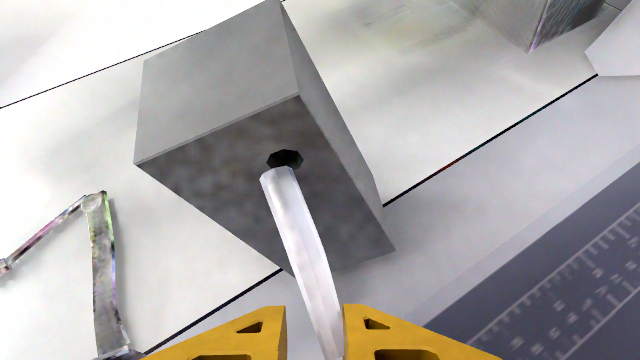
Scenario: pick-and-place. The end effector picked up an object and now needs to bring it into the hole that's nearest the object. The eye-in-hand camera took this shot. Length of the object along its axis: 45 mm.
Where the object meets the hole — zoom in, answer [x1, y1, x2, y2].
[180, 100, 360, 280]
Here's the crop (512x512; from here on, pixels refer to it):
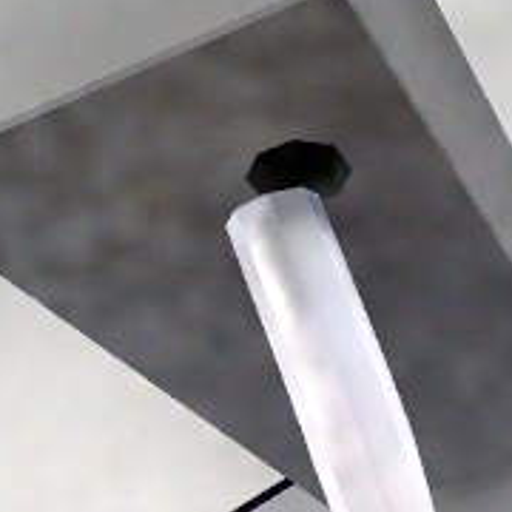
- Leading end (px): (272, 209)
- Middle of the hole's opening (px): (299, 174)
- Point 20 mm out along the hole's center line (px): (332, 370)
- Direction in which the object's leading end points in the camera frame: [-0.35, -0.89, 0.28]
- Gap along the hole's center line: 3.4 mm
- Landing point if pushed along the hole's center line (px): (267, 179)
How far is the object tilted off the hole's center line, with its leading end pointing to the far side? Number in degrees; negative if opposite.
-17
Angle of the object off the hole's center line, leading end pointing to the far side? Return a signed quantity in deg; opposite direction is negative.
-17
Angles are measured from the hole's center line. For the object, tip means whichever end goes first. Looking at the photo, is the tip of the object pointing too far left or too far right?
It's pointing too far left.
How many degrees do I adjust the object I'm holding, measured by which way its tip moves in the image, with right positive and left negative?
11°
